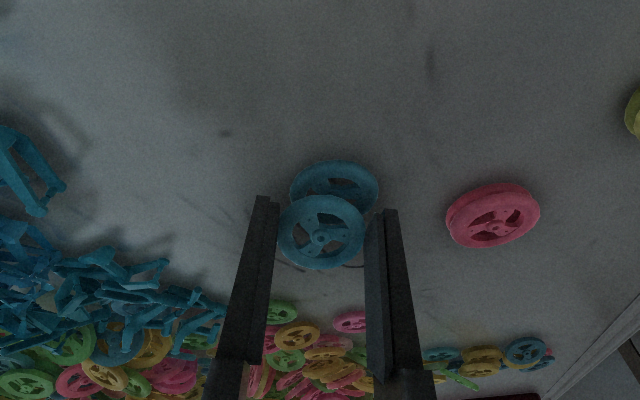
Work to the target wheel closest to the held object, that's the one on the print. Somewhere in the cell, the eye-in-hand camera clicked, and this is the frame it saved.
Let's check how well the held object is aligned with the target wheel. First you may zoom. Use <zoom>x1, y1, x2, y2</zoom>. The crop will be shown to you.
<zoom>240, 110, 430, 300</zoom>
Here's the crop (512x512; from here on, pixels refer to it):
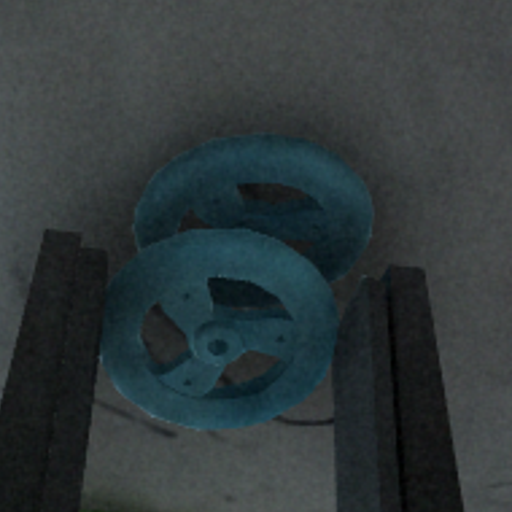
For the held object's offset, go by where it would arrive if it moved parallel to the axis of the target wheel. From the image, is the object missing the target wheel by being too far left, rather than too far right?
Yes
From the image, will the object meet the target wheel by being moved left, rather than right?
No
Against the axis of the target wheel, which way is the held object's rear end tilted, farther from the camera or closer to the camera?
closer
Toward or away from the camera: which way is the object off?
Away from the camera
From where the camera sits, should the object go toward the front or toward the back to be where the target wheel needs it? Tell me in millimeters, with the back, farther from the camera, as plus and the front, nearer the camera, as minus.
-7.4 mm
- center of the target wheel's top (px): [255, 243]
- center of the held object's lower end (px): [216, 322]
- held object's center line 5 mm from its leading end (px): [217, 347]
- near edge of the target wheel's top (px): [252, 156]
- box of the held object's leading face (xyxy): [100, 222, 333, 409]
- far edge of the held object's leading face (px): [224, 409]
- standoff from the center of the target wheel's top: 6.6 mm
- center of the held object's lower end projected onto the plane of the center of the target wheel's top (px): [215, 282]
